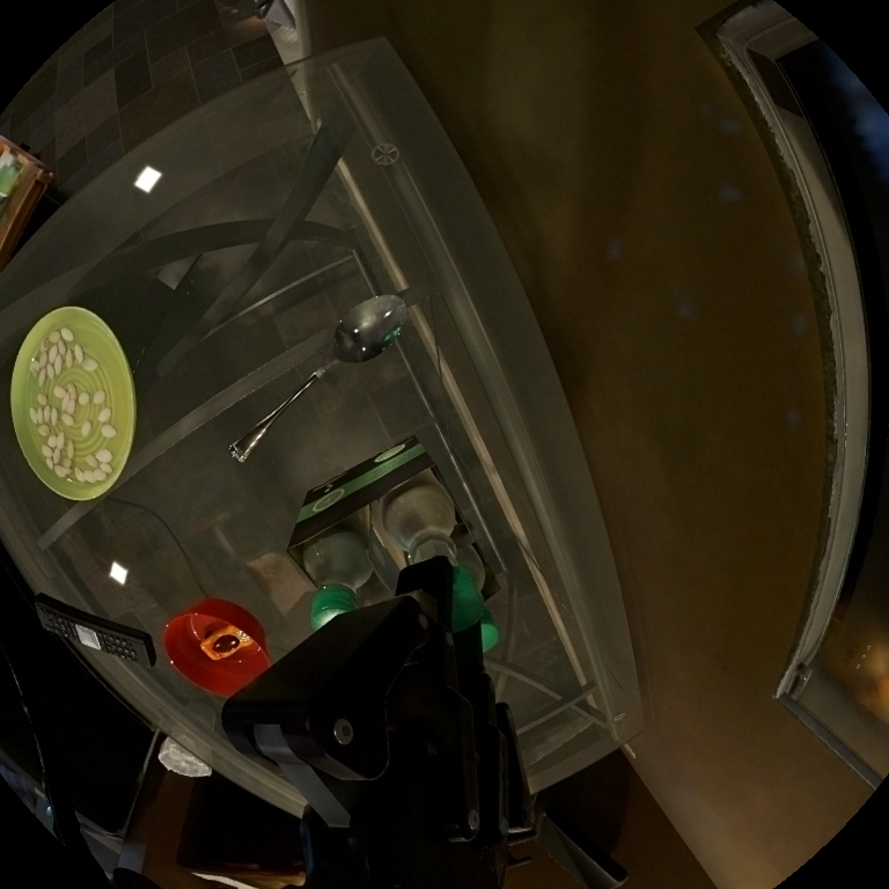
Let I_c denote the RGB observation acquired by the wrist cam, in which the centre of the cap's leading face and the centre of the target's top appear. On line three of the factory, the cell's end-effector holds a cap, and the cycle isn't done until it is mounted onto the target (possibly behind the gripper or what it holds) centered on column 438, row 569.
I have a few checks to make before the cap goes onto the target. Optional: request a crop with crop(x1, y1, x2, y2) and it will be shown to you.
crop(360, 490, 500, 630)
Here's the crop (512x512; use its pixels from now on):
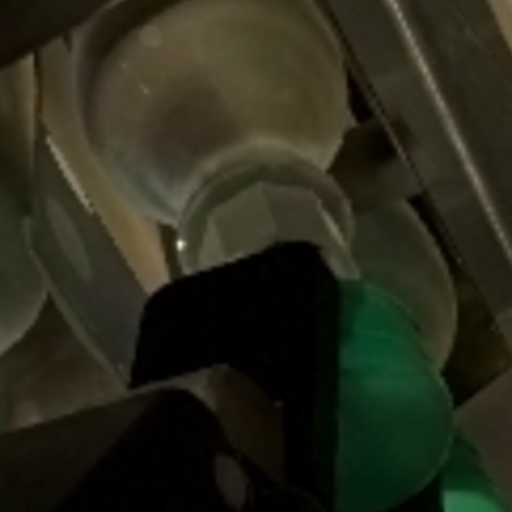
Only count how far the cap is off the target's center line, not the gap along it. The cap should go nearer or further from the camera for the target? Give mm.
Further, 5 mm.
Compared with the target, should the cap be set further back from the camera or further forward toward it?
Further back
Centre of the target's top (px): (288, 293)
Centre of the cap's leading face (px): (315, 359)
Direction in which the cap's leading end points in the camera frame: [-0.22, -0.30, 0.93]
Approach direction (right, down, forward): [-0.21, -0.23, 0.95]
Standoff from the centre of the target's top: 23 mm
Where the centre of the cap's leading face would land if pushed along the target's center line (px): (278, 265)
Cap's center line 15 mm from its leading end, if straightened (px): (345, 434)
